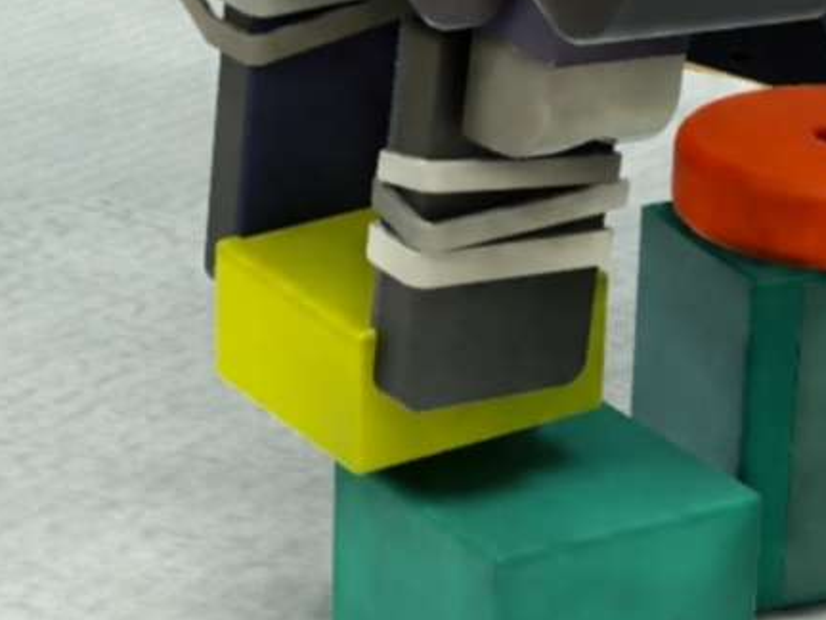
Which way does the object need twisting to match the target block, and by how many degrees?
Clockwise, 2°
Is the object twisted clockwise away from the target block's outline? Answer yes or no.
No
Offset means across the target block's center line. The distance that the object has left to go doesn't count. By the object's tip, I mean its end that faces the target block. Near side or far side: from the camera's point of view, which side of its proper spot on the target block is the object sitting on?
Far side
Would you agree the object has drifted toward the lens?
No
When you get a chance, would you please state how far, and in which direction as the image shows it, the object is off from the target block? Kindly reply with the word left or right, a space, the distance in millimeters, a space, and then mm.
left 14.1 mm
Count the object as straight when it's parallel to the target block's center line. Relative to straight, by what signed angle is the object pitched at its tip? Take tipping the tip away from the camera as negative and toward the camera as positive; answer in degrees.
-3°
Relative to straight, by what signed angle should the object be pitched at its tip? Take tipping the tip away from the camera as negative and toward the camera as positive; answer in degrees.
+3°
